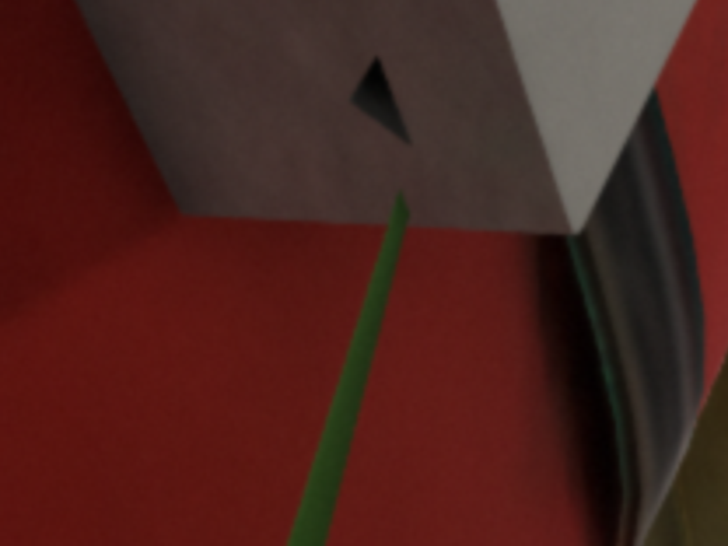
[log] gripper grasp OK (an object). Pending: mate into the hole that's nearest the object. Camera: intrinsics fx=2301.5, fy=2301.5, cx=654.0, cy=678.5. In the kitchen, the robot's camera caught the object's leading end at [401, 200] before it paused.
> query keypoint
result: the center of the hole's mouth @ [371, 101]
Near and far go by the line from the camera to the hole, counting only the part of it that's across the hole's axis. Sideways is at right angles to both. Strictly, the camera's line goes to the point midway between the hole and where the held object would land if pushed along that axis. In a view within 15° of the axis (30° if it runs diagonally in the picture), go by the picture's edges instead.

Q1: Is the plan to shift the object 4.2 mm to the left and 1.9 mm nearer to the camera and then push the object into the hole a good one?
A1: Not yet. Swing the object's back end 8.6° to the left and 8.2° further from the camera, pivoting on its leading end. Then make that move, and push it straight in.
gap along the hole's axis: 3.5 mm
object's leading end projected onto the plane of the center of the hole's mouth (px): [424, 160]
